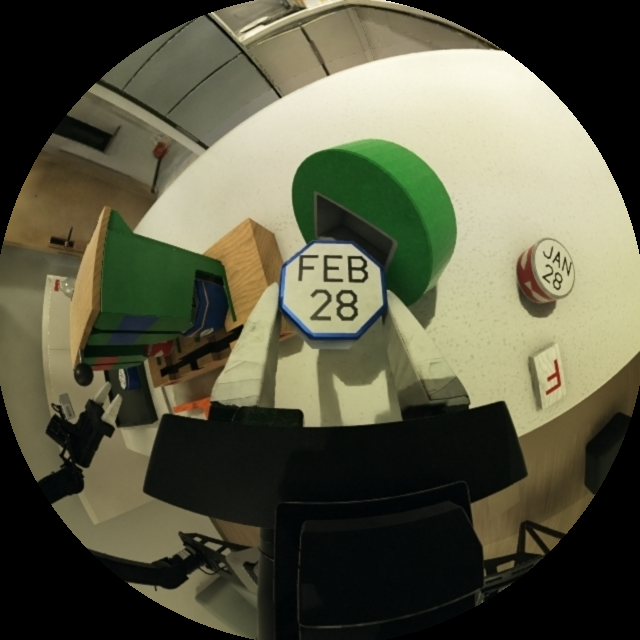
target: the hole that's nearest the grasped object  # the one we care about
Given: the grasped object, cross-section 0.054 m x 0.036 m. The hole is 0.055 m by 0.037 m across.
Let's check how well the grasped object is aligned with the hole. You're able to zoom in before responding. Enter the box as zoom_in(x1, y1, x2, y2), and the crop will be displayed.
zoom_in(280, 180, 490, 390)
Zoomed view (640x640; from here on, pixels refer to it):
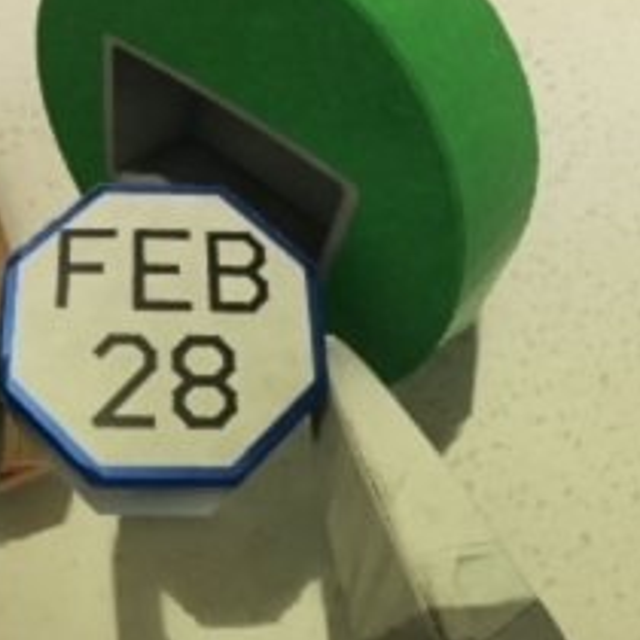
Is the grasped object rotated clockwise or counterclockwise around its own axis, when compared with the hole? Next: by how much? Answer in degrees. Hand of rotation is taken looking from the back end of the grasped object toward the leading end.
clockwise, 7.4°
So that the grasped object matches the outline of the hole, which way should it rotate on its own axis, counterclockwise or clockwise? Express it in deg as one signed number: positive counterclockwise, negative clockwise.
7.4
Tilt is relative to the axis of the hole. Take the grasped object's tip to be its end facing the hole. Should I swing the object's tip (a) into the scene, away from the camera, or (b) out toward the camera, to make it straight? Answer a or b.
a
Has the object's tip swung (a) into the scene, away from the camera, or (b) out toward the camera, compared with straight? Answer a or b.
b
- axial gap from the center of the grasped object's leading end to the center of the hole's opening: 3.6 mm
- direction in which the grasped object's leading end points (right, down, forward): [0.71, -0.68, 0.18]
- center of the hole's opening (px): (209,177)
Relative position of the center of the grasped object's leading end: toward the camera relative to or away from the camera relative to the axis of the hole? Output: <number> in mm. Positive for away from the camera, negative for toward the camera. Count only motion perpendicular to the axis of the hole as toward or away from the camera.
2.4
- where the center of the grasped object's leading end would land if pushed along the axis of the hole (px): (264,260)
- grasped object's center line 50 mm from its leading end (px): (67,442)
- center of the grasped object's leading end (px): (253,269)
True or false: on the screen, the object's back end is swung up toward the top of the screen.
False
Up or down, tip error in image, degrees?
Up 3.4°
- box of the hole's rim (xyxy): [112, 42, 346, 314]
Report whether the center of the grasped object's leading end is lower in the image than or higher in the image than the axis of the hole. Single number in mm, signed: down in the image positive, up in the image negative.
19.7
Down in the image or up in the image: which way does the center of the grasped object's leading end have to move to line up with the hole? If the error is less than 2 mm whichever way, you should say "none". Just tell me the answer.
up
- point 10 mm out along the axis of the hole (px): (174,201)
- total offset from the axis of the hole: 19.8 mm
